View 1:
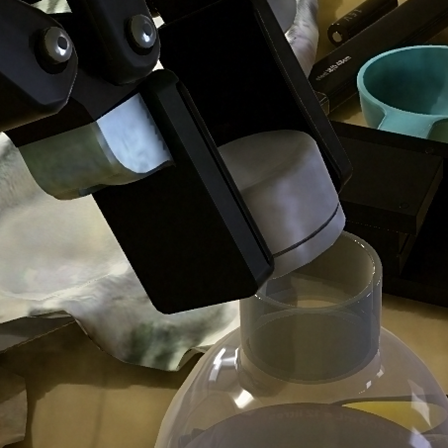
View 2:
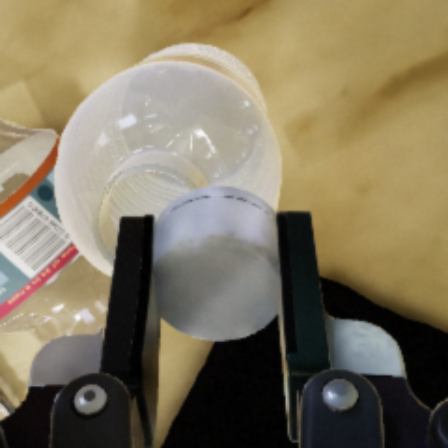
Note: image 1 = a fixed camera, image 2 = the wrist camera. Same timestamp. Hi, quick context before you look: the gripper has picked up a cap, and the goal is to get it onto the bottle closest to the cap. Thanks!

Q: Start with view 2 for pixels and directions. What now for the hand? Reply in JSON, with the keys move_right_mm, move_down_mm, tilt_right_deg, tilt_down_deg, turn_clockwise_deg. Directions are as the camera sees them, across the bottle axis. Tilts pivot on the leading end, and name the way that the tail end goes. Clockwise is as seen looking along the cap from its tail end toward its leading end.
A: {"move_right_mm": -15.4, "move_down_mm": 0.4, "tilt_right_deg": 0, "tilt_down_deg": -22, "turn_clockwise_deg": 0}
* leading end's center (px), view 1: (271, 245)
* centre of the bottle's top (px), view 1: (310, 266)
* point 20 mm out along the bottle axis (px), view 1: (311, 171)
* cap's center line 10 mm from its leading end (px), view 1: (250, 192)
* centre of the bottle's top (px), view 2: (149, 222)
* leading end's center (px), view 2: (218, 239)
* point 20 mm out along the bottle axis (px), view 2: (139, 248)
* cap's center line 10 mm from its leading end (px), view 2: (217, 272)
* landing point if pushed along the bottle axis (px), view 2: (219, 220)
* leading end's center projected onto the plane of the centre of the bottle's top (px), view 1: (272, 315)

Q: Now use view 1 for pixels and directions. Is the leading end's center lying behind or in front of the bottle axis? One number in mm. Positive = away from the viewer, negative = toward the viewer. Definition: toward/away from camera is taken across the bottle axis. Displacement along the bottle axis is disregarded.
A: -13.9

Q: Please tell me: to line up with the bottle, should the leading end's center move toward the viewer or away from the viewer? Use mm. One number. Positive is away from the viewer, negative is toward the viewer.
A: 13.9

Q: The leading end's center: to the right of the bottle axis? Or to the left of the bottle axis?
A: left

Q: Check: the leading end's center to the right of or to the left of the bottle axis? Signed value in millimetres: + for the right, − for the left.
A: -6.8
